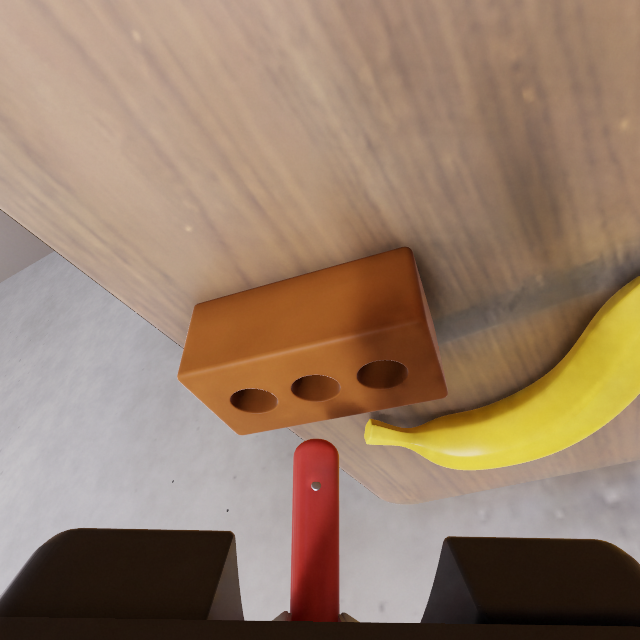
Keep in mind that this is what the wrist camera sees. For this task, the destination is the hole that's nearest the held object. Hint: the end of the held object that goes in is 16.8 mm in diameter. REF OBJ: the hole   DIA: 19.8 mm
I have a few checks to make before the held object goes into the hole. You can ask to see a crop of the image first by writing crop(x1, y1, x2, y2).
crop(140, 270, 500, 630)
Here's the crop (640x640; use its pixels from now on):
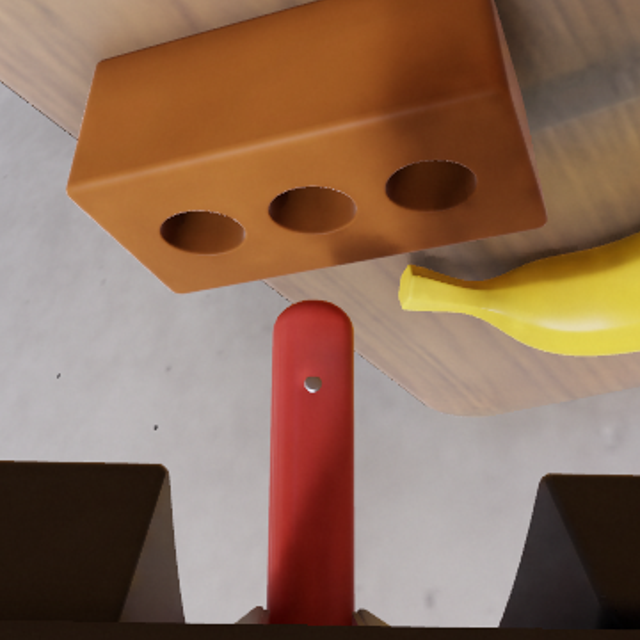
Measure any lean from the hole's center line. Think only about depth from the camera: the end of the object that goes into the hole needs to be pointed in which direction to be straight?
Away from the camera
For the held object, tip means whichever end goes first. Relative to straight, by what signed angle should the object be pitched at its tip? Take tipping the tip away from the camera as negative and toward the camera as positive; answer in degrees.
-3.4°
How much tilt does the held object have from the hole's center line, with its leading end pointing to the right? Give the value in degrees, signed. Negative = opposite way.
1.2
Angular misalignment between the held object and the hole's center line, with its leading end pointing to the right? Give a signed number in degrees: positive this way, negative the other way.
1.2
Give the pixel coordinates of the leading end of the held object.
[313, 305]
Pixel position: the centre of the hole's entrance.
[312, 211]
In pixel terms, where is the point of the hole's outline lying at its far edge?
[312, 234]
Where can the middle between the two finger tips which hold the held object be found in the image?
[305, 631]
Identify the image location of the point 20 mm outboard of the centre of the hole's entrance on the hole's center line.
[313, 291]
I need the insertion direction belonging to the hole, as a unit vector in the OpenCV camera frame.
[-0.02, -0.76, 0.65]
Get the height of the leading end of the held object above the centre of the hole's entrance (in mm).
23 mm
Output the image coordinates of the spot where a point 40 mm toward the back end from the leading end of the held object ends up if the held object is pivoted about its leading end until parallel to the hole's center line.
[316, 513]
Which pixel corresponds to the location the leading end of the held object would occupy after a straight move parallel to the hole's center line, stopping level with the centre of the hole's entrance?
[312, 211]
